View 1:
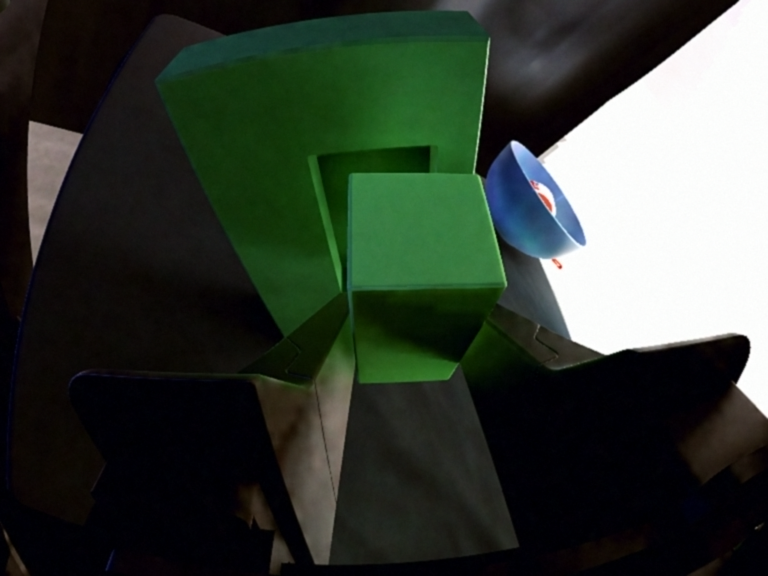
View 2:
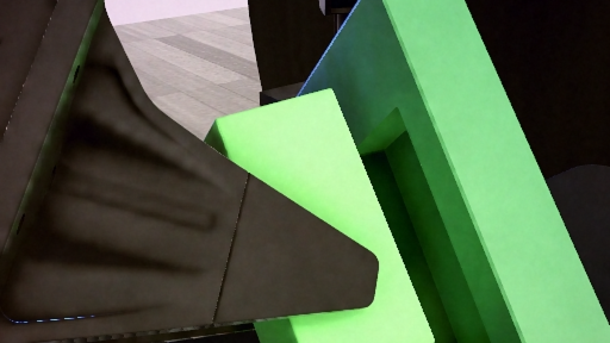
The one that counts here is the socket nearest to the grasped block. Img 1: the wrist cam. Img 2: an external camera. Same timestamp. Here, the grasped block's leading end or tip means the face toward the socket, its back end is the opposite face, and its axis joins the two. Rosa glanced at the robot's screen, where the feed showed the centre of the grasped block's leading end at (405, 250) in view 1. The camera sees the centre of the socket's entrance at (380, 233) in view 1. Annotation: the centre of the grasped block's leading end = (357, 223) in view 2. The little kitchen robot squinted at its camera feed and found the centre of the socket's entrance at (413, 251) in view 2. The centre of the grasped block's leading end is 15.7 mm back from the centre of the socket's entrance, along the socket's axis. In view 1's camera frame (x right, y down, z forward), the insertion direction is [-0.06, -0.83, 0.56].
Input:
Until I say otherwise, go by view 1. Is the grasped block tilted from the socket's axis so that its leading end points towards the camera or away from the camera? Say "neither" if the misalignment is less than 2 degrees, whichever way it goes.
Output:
towards
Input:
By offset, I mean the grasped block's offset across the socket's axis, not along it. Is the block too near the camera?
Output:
Yes
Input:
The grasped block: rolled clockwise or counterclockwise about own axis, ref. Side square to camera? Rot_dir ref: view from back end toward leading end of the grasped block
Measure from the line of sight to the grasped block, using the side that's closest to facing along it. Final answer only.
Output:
clockwise
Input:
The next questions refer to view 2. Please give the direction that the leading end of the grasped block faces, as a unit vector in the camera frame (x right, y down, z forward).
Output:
[0.88, -0.28, 0.39]
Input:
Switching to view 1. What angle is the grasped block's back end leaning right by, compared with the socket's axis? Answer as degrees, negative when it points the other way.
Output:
-1
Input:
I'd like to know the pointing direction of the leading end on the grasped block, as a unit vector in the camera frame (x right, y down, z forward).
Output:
[-0.04, -0.87, 0.49]
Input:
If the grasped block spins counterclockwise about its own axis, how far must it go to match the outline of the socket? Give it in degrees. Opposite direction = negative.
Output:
5
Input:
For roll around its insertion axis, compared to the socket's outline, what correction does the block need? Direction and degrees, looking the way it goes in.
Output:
Counterclockwise 5°
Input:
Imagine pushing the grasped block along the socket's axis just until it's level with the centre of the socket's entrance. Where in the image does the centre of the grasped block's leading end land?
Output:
(400, 211)
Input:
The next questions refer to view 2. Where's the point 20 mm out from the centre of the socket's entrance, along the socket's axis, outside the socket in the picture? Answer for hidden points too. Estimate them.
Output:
(344, 271)
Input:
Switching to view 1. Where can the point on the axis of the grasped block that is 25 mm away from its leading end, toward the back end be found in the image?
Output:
(412, 335)
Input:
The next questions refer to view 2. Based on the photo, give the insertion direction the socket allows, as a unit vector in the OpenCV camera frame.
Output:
[0.90, -0.20, 0.39]
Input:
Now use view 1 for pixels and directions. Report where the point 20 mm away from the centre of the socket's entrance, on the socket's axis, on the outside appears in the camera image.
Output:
(383, 284)
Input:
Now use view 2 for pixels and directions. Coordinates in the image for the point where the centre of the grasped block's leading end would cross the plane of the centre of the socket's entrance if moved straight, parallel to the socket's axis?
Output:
(412, 209)
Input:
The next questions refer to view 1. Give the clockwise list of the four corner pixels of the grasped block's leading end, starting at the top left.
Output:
(348, 171), (479, 173), (439, 300), (356, 302)
